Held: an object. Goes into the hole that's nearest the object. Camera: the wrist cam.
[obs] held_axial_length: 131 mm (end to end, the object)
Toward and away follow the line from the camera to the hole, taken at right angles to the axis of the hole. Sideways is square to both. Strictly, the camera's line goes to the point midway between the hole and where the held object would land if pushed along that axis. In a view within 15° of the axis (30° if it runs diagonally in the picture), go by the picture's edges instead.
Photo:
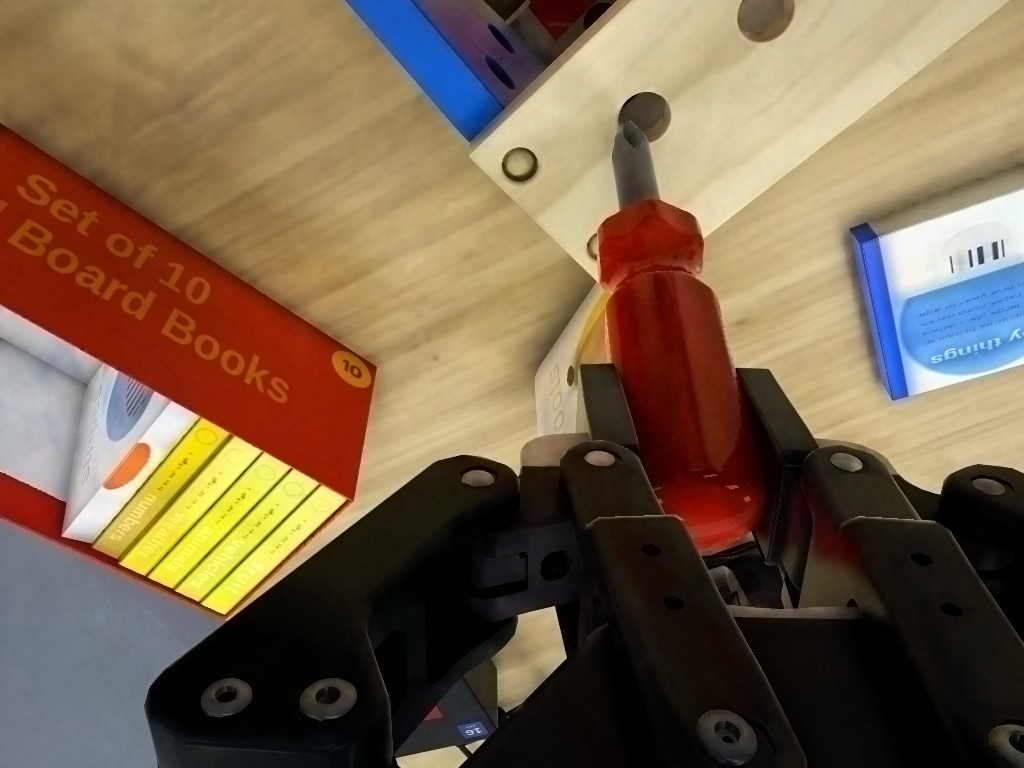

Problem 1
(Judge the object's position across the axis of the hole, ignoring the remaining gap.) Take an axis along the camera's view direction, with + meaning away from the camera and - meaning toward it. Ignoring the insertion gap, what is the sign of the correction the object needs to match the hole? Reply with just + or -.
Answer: +
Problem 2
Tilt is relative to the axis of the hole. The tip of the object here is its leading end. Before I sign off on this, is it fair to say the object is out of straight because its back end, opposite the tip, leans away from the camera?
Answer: Yes
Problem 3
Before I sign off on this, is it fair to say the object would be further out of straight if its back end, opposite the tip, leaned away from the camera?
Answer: Yes
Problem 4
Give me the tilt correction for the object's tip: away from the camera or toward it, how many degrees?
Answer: Away from the camera, 8°
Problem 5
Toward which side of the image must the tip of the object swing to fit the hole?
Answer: Left
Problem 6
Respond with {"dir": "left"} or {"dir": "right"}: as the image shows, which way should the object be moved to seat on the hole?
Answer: {"dir": "right"}
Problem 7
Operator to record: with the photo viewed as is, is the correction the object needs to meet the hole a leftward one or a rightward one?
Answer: Rightward
